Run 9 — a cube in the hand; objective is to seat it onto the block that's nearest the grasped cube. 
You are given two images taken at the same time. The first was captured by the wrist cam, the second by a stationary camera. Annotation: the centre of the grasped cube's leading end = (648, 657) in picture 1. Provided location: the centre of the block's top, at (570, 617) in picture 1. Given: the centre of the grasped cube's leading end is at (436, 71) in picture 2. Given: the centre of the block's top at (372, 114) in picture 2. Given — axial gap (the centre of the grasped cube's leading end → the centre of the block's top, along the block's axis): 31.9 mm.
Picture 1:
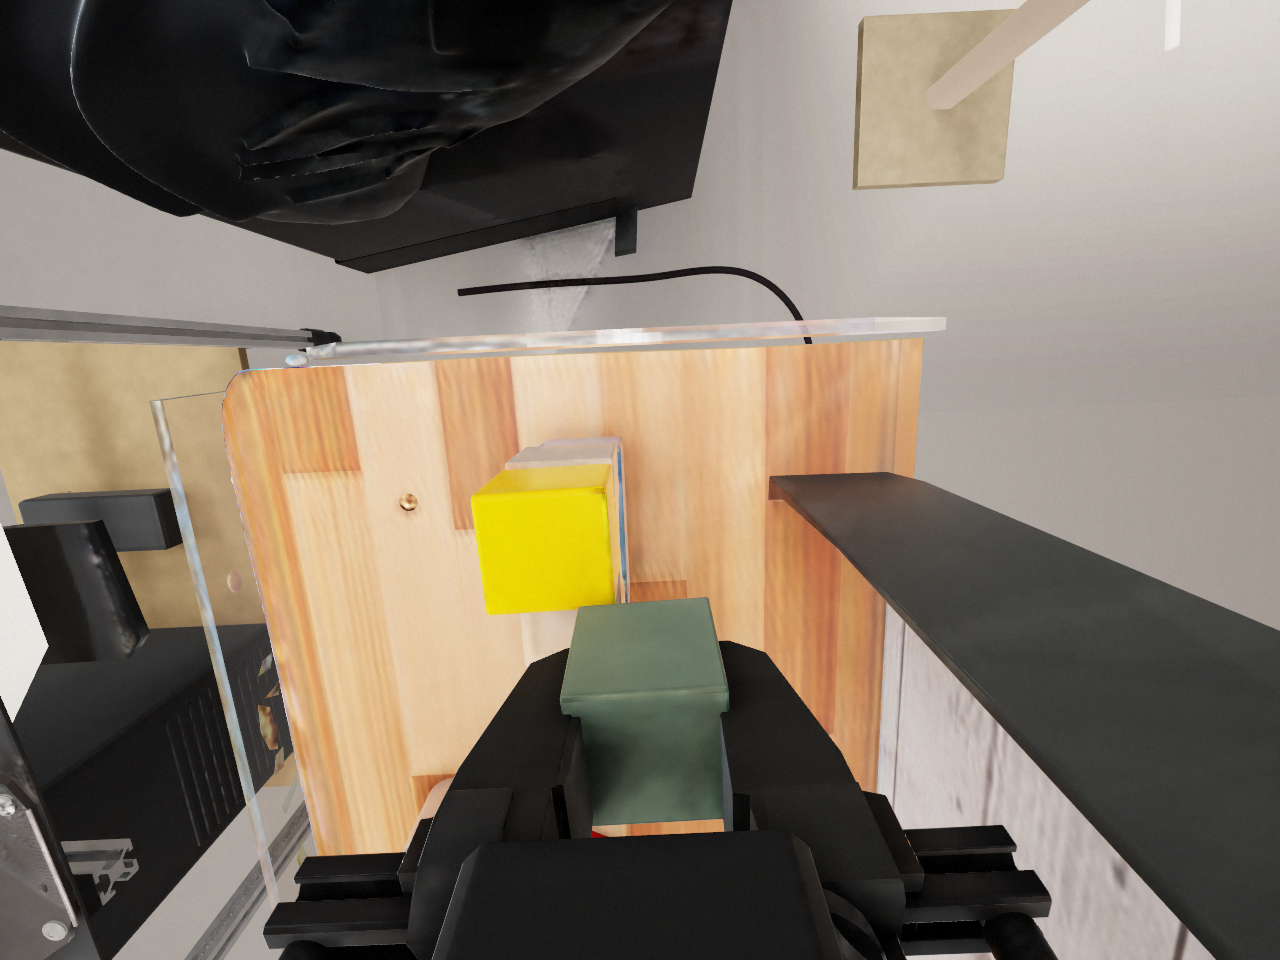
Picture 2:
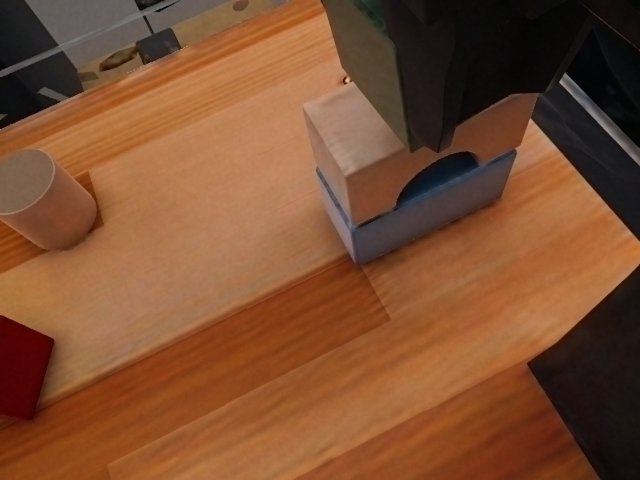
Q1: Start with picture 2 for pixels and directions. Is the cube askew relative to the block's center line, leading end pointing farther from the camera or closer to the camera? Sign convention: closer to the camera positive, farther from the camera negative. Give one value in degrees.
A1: -2.3

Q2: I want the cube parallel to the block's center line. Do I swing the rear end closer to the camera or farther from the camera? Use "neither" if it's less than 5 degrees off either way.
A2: neither

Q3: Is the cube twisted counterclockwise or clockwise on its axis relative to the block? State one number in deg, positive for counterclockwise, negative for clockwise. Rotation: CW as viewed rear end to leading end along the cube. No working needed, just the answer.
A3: 2.4

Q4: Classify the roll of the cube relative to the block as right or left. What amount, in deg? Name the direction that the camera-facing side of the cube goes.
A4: Right, 2.4 degrees

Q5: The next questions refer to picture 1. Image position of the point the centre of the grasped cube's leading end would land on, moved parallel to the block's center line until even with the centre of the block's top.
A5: (645, 596)

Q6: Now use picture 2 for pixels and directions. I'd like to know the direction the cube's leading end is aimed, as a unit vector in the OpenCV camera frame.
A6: [0.25, 0.41, 0.88]

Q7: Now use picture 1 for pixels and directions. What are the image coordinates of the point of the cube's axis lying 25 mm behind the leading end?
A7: (650, 746)

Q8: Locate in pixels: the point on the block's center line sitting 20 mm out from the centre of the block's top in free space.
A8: (561, 655)

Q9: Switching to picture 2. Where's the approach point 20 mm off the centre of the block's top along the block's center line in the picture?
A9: (368, 60)

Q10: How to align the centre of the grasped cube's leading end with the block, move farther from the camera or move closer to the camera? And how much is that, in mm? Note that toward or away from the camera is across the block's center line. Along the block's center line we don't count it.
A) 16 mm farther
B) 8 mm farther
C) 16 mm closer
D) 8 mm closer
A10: A

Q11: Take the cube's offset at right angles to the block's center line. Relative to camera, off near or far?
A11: Near

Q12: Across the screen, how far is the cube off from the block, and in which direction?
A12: 15 mm to the right

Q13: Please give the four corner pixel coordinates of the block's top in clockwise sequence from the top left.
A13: (299, 103), (396, 58), (450, 127), (344, 177)

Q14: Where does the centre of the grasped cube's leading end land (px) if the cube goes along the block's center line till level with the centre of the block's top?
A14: (428, 161)
